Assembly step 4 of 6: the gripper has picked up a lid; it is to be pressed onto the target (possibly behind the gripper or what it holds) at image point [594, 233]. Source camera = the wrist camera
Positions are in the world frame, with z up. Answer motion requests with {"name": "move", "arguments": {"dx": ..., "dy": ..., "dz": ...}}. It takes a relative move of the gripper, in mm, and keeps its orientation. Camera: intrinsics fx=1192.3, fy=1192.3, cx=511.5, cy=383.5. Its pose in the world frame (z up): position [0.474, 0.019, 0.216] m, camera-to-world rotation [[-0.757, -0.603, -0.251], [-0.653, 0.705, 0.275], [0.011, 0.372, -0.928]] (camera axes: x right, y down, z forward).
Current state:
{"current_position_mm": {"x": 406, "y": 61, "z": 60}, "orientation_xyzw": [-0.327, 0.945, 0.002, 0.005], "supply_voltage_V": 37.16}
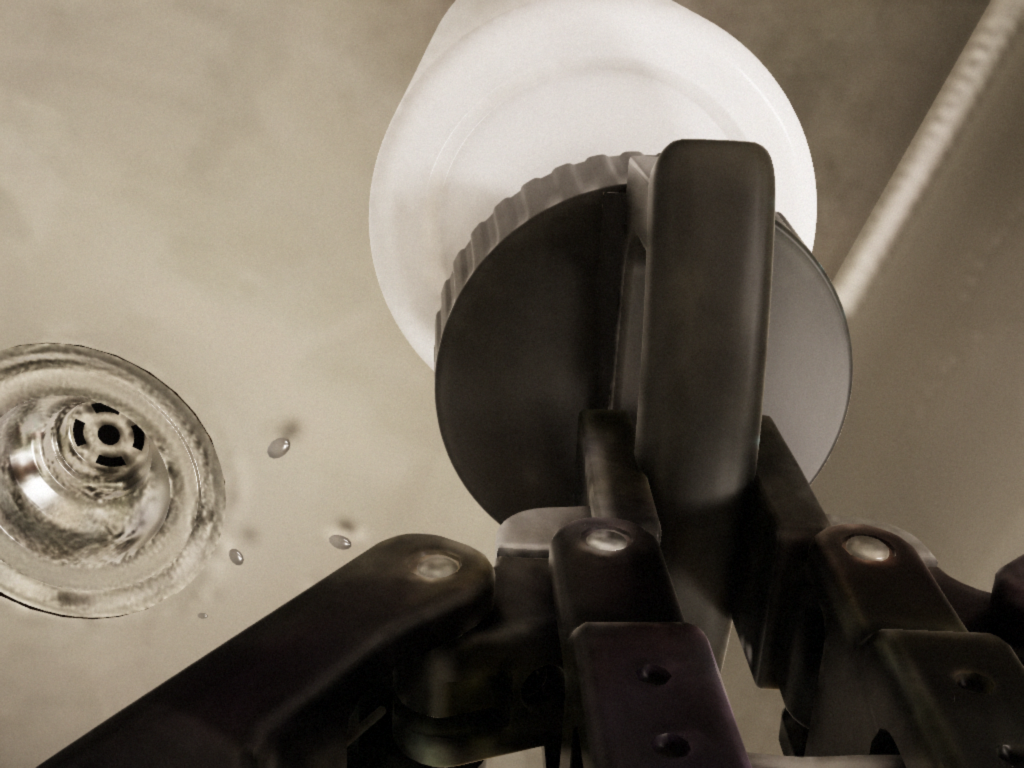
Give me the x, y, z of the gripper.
{"x": 406, "y": 61, "z": 60}

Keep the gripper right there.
{"name": "move", "arguments": {"dx": 0, "dy": 0, "dz": 0}}
